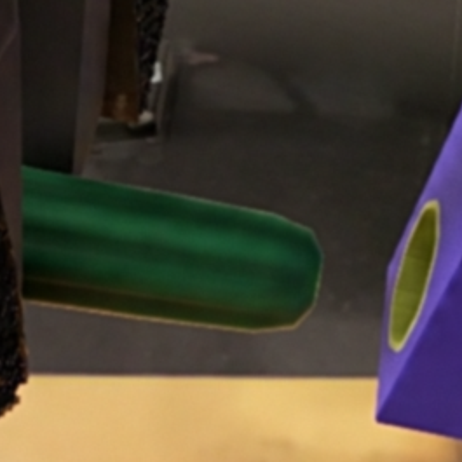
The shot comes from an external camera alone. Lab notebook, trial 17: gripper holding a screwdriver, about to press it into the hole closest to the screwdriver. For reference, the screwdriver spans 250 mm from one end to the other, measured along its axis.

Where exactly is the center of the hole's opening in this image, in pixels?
(412, 274)
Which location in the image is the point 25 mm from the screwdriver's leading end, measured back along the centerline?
(182, 259)
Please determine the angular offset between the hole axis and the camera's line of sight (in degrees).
78
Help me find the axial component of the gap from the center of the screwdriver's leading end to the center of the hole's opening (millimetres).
16.3
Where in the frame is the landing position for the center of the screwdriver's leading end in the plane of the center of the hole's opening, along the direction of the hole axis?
(400, 301)
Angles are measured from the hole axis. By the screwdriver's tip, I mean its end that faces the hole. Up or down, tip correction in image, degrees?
Down 5°
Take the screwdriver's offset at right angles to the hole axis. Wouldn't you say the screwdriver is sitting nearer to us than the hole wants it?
No
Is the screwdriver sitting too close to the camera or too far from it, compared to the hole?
Too far
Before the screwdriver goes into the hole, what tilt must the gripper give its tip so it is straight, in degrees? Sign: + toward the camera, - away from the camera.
-6°
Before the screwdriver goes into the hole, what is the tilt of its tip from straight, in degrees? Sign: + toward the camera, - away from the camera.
+6°
